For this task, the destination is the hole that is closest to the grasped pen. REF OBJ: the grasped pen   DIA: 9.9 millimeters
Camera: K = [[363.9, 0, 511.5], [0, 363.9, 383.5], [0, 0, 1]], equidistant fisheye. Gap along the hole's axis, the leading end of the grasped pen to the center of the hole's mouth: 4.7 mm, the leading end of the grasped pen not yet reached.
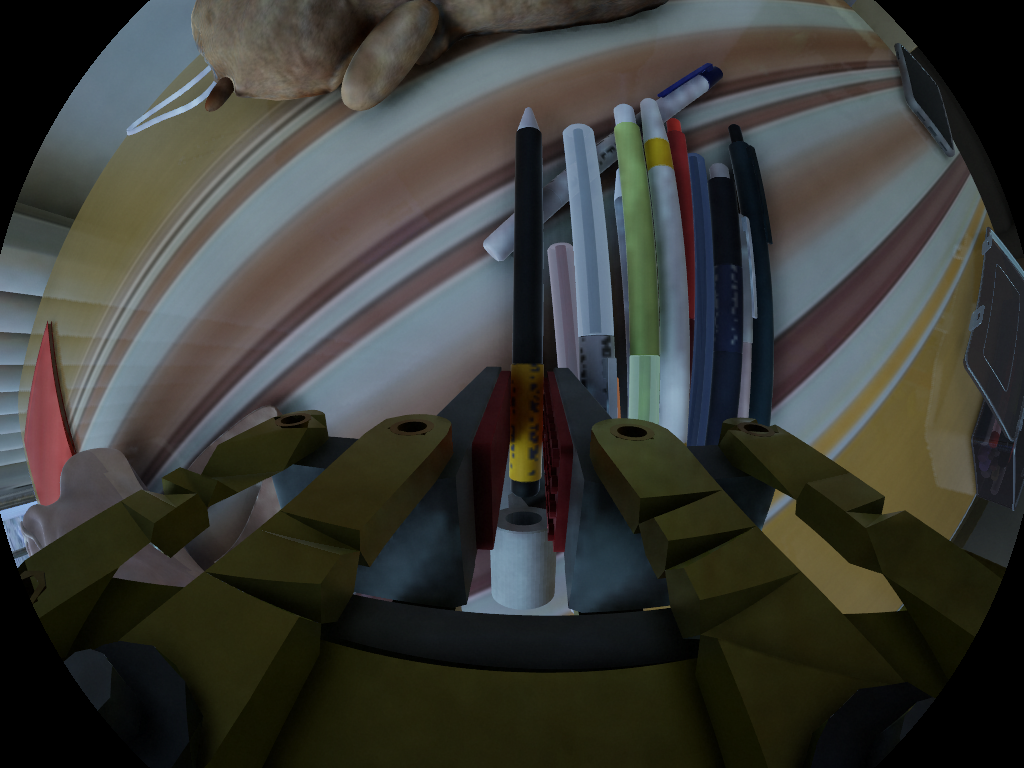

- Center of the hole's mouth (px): [523, 518]
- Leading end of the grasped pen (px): [524, 493]
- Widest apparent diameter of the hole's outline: 37 px
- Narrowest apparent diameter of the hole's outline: 14 px
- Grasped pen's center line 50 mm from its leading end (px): [527, 332]
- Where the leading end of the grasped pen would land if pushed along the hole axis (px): [524, 507]

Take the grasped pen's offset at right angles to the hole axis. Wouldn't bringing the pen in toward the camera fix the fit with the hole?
Yes

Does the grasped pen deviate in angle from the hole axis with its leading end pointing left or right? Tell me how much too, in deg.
Left, 1°
